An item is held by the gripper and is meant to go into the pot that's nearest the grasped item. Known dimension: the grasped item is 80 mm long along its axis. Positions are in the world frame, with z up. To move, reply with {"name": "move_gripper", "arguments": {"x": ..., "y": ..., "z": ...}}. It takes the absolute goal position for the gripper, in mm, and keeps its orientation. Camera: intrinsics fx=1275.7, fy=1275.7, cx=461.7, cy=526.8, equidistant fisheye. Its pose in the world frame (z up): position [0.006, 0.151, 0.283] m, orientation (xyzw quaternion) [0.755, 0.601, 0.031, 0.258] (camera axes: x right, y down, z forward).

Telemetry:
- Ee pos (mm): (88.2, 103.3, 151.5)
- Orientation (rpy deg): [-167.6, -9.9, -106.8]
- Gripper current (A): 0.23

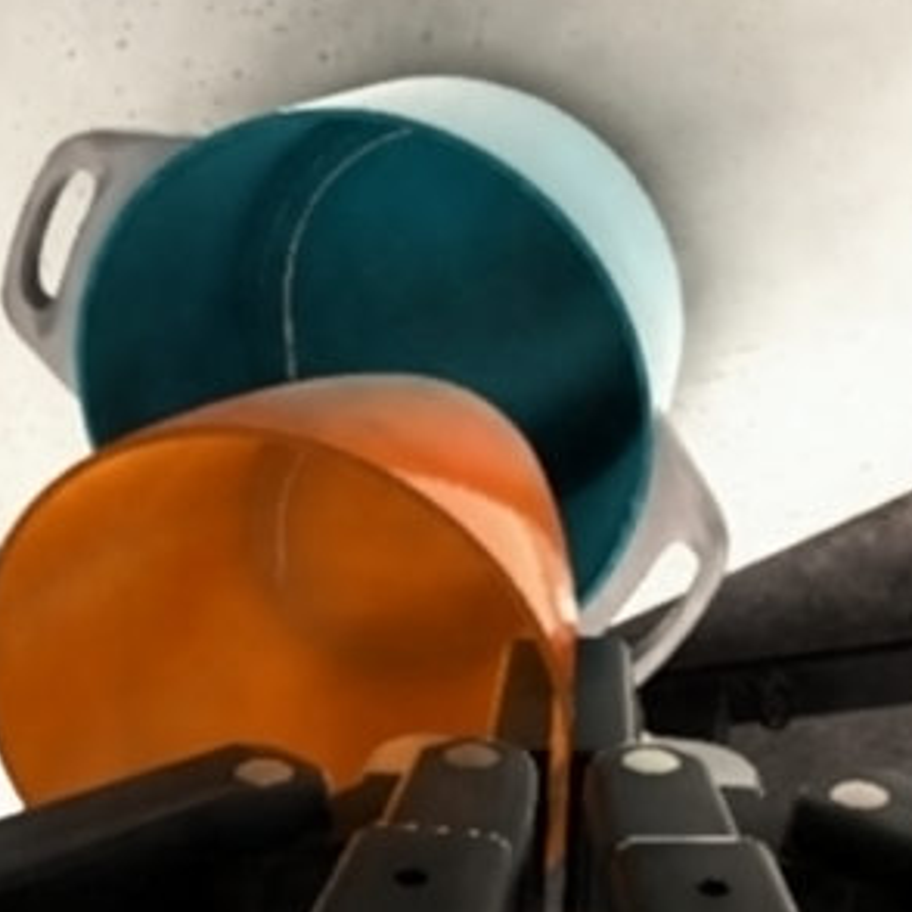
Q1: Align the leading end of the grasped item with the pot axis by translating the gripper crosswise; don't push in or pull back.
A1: {"name": "move_gripper", "arguments": {"x": 72.4, "y": 90.7, "z": 151.5}}
